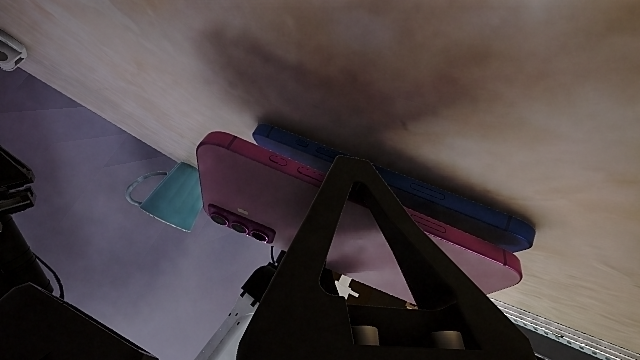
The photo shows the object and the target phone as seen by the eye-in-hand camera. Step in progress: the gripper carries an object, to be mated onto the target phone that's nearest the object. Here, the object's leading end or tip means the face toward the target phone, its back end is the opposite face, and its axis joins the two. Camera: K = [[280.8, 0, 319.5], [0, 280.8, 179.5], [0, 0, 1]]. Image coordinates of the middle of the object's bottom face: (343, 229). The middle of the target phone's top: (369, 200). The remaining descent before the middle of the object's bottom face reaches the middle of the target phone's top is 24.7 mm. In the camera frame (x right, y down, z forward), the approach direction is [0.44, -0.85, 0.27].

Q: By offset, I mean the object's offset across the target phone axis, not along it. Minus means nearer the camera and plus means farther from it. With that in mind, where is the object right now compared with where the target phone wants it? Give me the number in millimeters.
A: -18.1 mm

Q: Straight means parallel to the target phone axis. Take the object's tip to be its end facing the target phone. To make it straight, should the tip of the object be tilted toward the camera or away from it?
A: The tip should be tilted 22° toward the camera.

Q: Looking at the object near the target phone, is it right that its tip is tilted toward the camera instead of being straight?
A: No
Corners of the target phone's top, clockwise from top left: (243, 127), (545, 246), (477, 262), (279, 176)
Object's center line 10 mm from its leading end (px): (338, 246)
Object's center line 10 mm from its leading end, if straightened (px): (335, 247)

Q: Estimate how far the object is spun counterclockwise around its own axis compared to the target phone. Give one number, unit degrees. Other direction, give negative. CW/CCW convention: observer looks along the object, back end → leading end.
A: -16

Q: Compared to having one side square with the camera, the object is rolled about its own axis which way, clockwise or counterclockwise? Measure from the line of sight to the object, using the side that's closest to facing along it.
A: Clockwise

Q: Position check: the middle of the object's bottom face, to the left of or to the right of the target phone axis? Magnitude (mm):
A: Left, 6.1 mm

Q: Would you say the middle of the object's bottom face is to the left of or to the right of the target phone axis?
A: Left
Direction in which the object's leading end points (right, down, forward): [0.29, -0.73, 0.62]
